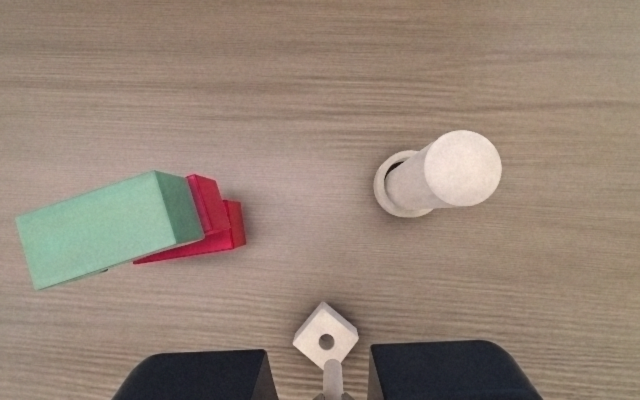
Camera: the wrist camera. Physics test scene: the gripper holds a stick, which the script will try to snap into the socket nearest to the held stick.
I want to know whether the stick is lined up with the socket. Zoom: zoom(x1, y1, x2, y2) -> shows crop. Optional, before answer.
zoom(280, 290, 390, 400)
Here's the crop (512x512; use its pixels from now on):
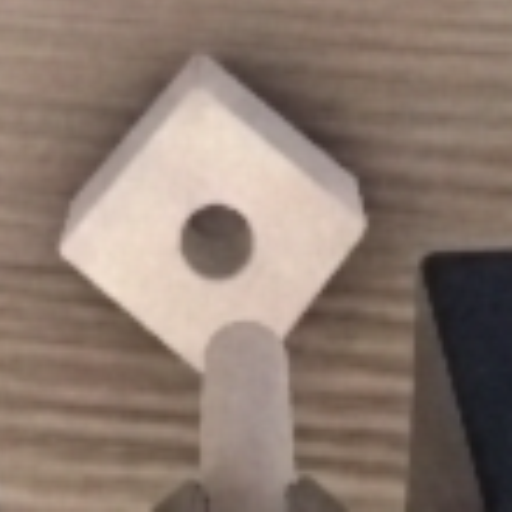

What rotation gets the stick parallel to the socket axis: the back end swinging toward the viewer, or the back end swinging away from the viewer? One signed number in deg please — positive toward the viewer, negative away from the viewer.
+9

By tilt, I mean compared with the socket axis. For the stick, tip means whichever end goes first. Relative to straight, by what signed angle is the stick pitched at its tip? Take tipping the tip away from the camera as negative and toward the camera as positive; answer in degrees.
+9°

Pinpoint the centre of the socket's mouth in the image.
(217, 243)

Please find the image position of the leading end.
(244, 357)

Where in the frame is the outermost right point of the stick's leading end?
(286, 358)

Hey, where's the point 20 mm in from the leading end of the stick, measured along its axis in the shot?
(248, 490)

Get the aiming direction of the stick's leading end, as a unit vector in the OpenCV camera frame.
[0.02, -0.11, 0.99]

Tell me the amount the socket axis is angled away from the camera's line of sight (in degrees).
21 deg

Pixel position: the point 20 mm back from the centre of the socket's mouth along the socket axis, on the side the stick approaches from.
(215, 311)

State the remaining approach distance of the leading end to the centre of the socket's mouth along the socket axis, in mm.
33 mm

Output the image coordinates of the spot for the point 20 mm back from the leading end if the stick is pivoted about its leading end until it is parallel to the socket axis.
(246, 458)

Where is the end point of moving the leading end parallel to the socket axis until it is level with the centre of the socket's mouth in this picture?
(242, 236)
